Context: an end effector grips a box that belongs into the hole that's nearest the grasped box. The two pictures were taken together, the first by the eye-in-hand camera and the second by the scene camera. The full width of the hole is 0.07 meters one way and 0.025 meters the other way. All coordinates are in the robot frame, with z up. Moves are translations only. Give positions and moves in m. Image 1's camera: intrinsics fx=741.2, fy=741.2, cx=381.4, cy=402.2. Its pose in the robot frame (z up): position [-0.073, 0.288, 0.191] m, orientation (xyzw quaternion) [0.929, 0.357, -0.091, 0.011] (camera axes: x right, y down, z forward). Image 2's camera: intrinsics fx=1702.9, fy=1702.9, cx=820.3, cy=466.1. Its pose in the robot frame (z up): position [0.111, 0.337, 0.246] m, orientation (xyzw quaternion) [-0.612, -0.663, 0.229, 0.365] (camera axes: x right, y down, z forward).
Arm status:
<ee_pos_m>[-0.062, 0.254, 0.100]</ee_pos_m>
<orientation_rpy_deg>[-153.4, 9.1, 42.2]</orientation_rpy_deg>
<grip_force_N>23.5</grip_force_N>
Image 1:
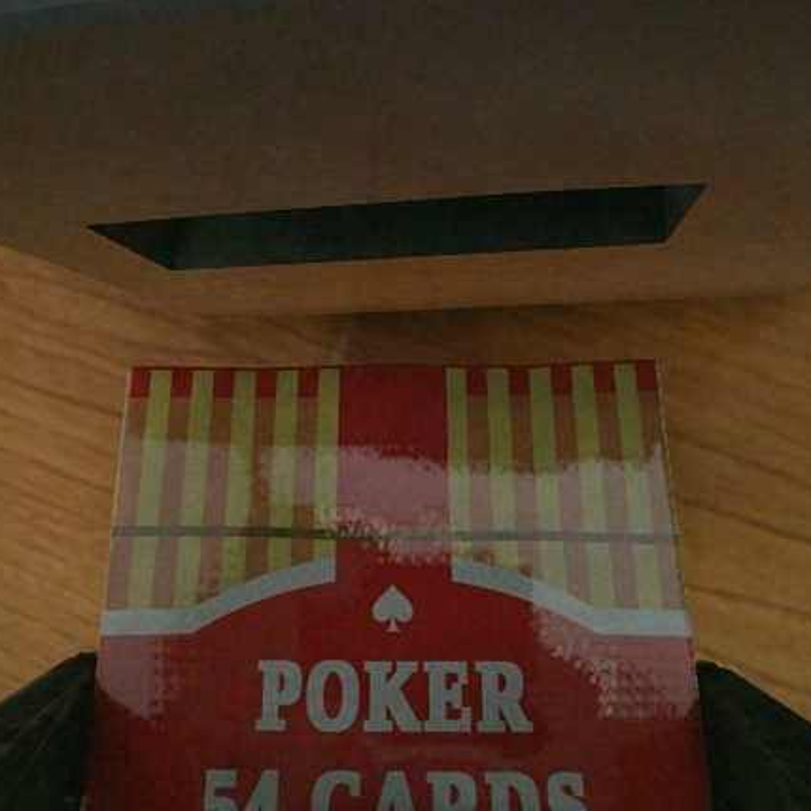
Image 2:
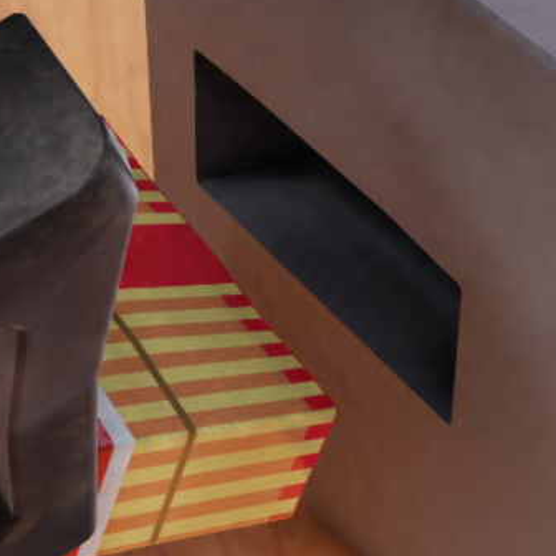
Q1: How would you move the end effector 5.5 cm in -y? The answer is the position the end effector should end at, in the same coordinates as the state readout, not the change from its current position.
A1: [-0.062, 0.199, 0.100]
